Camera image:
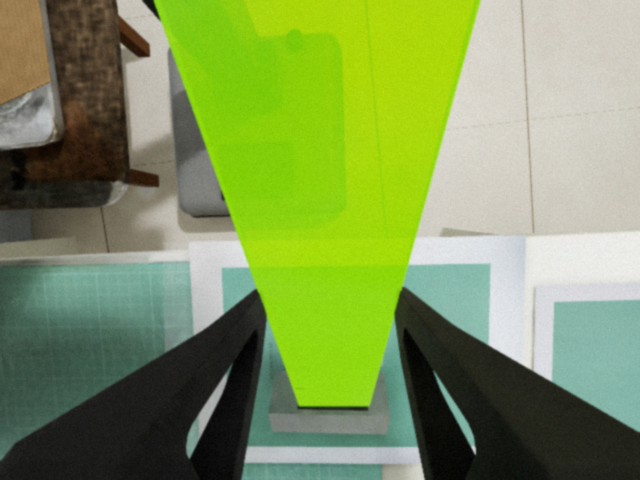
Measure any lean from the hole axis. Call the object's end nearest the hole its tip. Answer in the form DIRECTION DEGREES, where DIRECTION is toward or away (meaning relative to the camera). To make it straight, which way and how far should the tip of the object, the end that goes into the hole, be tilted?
toward 13
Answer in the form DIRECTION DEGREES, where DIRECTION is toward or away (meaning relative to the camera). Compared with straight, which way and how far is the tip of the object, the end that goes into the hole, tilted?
away 13
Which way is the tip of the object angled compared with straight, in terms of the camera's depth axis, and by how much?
Away from the camera, 13°
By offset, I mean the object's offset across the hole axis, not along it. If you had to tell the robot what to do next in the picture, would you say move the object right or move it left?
I'd say move it left.
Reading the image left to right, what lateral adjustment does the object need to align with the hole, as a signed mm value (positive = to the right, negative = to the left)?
-1.1 mm
